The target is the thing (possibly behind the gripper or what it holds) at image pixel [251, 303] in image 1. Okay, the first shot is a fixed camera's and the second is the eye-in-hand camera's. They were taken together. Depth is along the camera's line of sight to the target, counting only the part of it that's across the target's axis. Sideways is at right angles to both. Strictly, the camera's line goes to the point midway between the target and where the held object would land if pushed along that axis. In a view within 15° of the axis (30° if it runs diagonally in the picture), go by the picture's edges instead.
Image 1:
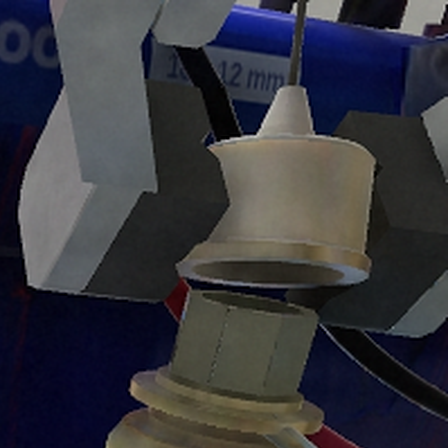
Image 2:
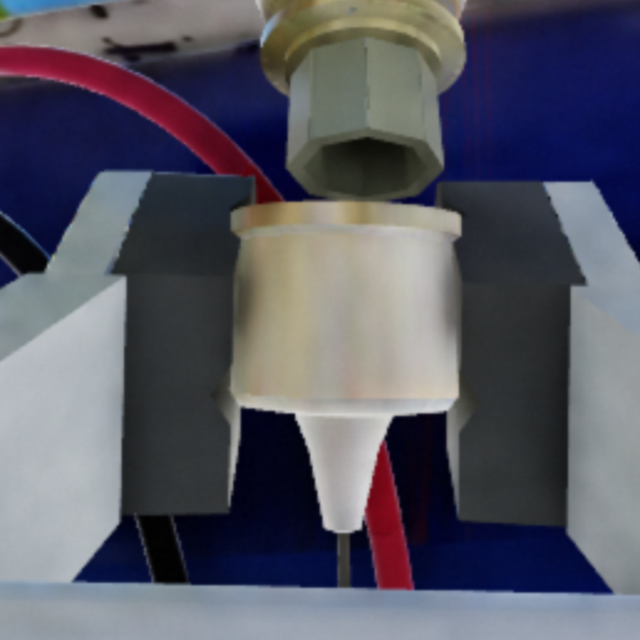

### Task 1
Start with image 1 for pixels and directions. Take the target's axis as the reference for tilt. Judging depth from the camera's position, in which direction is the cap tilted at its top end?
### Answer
Away from the camera's position

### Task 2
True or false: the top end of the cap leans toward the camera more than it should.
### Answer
False

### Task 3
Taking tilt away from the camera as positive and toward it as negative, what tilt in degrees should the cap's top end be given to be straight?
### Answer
-15°

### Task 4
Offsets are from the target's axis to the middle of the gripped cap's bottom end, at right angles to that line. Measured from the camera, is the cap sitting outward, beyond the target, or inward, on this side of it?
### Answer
Outward

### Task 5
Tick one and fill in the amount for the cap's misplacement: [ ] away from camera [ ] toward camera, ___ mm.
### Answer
Away from camera, 2.6 mm

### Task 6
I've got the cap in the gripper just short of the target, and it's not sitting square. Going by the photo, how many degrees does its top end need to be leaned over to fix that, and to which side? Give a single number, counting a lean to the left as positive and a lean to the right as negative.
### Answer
-7°

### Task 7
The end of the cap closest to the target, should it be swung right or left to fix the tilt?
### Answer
It should be swung left.
